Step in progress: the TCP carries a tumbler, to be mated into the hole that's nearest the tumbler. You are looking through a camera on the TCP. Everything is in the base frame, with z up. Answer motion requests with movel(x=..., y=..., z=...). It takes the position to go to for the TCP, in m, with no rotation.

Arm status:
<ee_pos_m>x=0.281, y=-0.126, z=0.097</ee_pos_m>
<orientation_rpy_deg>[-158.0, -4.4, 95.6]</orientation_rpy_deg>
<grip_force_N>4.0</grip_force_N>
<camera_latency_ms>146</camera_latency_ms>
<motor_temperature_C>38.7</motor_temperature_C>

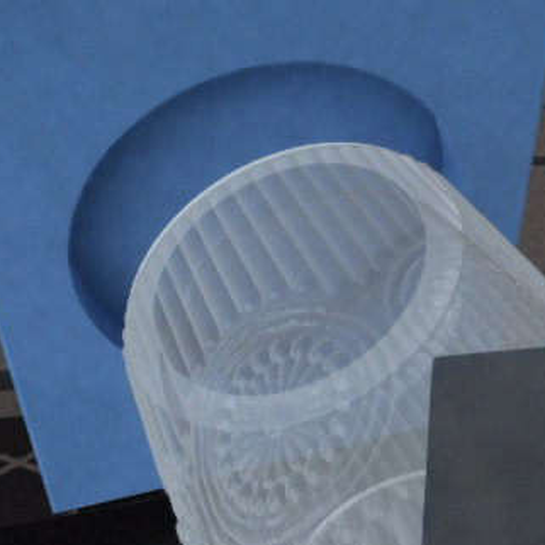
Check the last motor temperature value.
38.7 C
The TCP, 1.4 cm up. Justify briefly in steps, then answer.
Now at x=0.281, y=-0.126, z=0.097
Move by x=0.000, y=0.000, z=0.014
x: 0.281 + 0.000 = 0.281
y: -0.126 + 0.000 = -0.126
z: 0.097 + 0.014 = 0.111
=> movel(x=0.281, y=-0.126, z=0.111)
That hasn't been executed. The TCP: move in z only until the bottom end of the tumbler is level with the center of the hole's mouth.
movel(x=0.281, y=-0.126, z=0.091)
